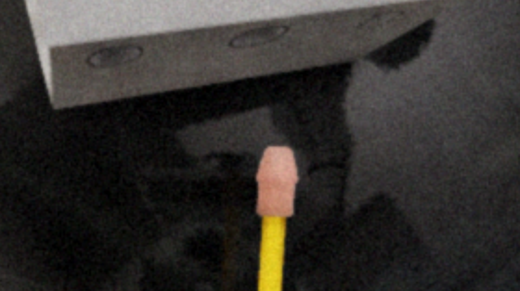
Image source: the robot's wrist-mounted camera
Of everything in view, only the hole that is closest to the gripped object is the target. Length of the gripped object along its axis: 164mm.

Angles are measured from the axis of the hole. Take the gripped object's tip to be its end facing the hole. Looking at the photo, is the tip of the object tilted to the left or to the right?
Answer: To the right.
